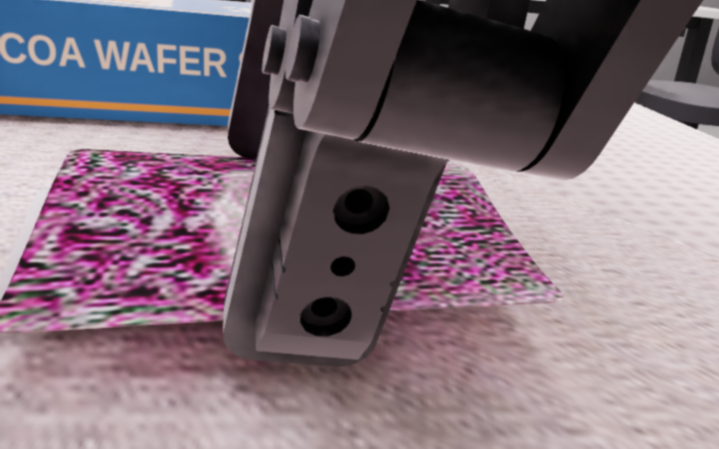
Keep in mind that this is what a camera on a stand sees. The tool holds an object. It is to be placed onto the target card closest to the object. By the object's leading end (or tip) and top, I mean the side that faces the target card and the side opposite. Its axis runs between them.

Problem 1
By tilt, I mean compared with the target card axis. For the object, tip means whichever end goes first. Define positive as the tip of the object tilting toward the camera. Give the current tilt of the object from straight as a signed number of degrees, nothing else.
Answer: -8

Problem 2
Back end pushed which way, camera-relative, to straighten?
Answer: Away from the camera.

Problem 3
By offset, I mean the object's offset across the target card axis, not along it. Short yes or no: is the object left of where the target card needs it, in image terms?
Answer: No

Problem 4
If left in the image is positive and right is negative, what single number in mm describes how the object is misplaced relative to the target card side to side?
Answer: -9.1 mm

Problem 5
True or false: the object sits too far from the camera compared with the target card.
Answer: False

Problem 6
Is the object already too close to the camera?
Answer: Yes
